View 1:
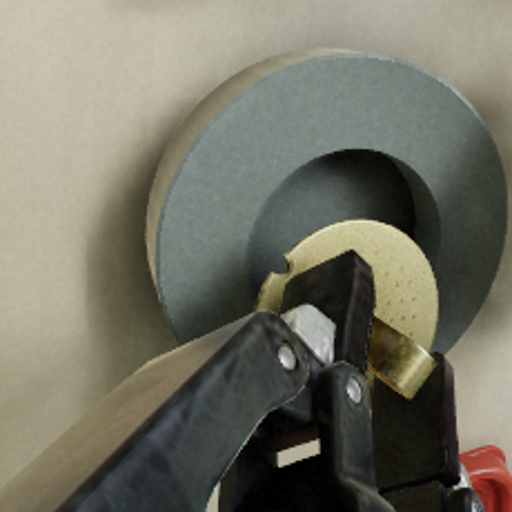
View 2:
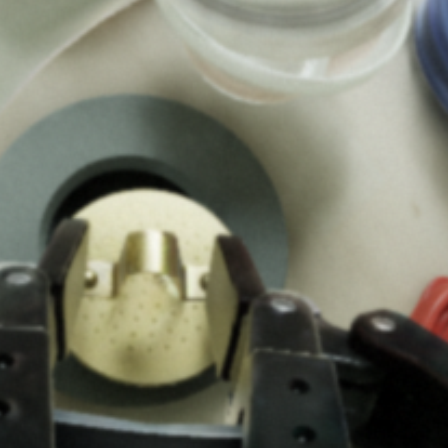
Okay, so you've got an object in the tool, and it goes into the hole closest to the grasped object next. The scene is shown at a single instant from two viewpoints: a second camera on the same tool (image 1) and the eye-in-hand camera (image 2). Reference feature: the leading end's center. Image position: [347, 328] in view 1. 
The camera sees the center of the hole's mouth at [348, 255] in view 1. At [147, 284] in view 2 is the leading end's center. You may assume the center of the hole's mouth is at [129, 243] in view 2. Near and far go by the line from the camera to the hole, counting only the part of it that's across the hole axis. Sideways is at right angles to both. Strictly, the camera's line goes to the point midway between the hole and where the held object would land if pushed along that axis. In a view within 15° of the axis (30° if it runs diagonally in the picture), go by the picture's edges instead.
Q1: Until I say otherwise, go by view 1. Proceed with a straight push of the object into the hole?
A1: Not yet. Tilt the object's rear end 13 degrees left, pivoting on its leading end. Shift the object 14 mm right and 6 mm toward the camera. Then guide it straight in.
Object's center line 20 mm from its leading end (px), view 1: [390, 351]
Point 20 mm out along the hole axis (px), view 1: [377, 281]
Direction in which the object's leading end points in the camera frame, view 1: [-0.49, -0.24, 0.84]
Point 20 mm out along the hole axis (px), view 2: [130, 232]
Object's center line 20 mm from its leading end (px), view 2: [152, 262]
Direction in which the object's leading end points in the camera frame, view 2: [-0.09, 0.53, 0.85]
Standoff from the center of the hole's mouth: 18 mm
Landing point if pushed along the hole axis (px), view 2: [144, 288]
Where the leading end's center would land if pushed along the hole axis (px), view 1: [324, 302]
